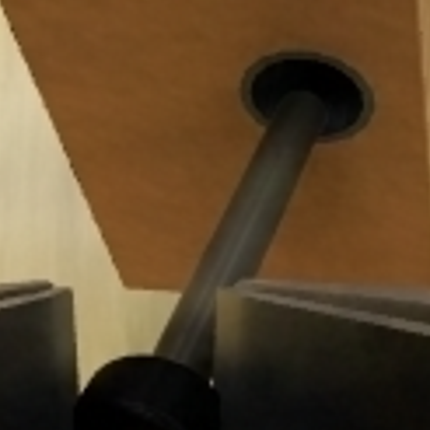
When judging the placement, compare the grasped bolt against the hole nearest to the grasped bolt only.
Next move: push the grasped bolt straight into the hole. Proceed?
No. Tilt the grasped bolt's rear end 7° right and 20° away from the camera, pivoting on its leading end. Then slide it straight in.
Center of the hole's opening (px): (306, 98)
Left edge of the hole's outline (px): (250, 87)
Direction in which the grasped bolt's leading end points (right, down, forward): [0.29, -0.56, 0.77]
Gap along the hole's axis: 0.0011 m
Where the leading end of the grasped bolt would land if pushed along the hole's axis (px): (306, 96)
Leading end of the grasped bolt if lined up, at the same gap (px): (304, 108)
